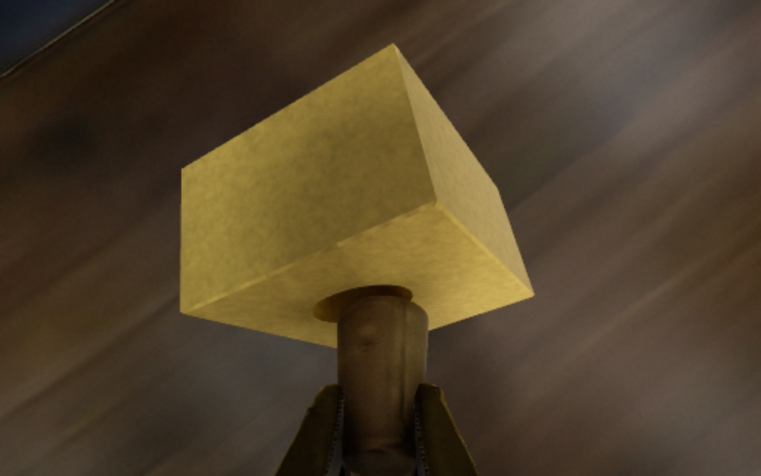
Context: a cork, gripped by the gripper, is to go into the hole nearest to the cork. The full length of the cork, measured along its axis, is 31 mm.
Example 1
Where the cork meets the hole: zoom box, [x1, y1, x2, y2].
[230, 166, 540, 476]
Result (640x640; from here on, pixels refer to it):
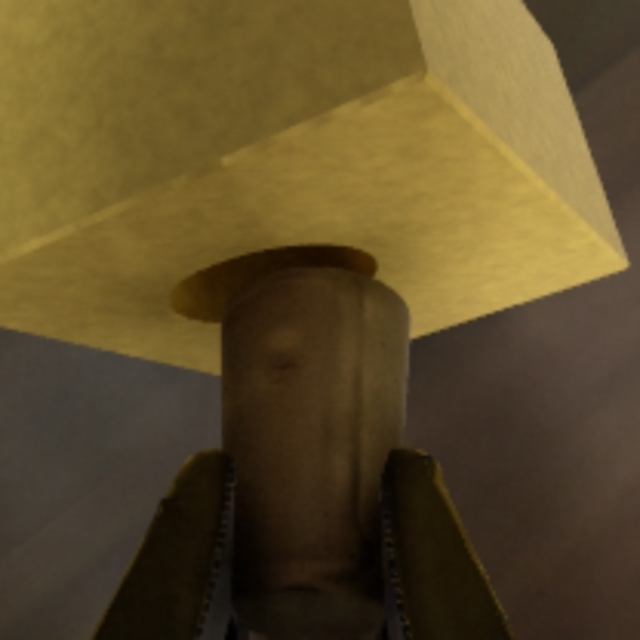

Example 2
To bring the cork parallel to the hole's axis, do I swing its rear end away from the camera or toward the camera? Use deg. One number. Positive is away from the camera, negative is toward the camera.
15

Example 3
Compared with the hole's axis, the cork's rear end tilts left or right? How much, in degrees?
left, 11°

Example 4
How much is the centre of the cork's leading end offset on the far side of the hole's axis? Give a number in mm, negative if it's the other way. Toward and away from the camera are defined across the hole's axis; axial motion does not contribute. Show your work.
Leading end at x=316, y=319, hole at x=274, y=286
Gap along the axis ≈ 4.4 mm
Pushed straight in, it lands at x=308, y=281
Its miss has a component of 0.8 px away from the camera
Scale that way ≈ 2.91 px/mm
Offset = 0.8 / 2.91 = 0.3 mm
So: 0.3

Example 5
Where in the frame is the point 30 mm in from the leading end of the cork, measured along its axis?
x=309, y=607

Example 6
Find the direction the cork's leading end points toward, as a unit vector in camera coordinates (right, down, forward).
[0.02, -0.75, 0.66]

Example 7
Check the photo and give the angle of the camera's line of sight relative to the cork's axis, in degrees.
58°
